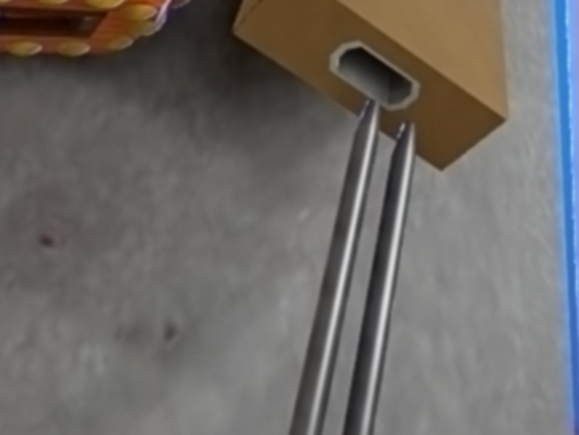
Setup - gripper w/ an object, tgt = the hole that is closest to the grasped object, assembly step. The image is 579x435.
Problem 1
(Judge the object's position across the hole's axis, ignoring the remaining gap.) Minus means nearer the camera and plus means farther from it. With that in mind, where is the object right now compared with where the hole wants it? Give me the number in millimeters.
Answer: -2.1 mm

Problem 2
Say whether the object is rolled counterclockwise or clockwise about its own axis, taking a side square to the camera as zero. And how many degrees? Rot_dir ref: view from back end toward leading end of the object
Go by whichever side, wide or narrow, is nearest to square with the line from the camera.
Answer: clockwise, 31°

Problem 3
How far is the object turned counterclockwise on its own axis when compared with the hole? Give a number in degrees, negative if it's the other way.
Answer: 1

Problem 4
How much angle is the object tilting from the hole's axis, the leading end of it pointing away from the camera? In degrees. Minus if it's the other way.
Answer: -9
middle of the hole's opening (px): [374, 76]
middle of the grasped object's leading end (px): [391, 113]
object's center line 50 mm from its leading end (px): [341, 383]
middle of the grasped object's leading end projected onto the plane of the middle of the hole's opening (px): [395, 69]
